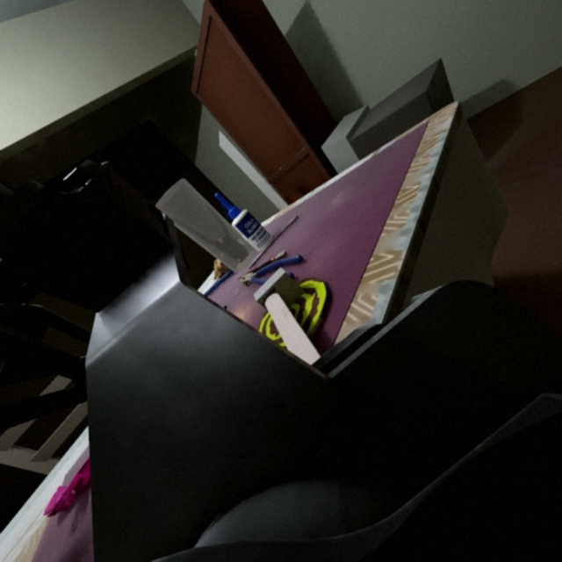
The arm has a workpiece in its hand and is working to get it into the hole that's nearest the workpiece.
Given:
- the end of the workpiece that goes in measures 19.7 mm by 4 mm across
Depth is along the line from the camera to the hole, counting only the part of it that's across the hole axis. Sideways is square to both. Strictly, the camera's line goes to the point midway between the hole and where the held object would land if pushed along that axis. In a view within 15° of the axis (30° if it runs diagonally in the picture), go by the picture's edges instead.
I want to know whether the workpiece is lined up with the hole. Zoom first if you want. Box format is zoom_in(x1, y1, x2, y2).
zoom_in(230, 260, 330, 360)
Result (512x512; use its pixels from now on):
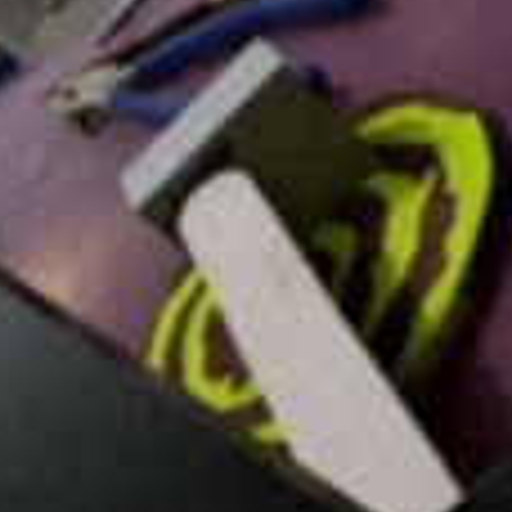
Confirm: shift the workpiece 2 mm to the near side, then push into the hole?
Not yet. Swing the workpiece's back end 7.2 degrees to the near side, pivoting on its leading end. Turn it 4.9 degrees counterclockwise, as seen from its back end. Then make that move, and guide it straight in.
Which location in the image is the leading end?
[207, 190]
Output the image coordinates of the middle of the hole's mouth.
[201, 178]
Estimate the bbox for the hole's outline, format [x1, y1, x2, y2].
[161, 138, 241, 217]
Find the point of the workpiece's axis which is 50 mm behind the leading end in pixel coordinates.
[279, 313]
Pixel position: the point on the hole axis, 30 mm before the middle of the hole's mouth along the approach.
[232, 231]
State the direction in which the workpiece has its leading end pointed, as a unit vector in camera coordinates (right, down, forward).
[-0.32, -0.41, 0.86]
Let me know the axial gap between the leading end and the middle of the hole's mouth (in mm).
2 mm
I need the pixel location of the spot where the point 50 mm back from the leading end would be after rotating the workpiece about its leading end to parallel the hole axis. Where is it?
[265, 290]
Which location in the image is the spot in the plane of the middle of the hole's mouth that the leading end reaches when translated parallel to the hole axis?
[205, 186]
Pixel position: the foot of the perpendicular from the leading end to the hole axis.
[203, 181]
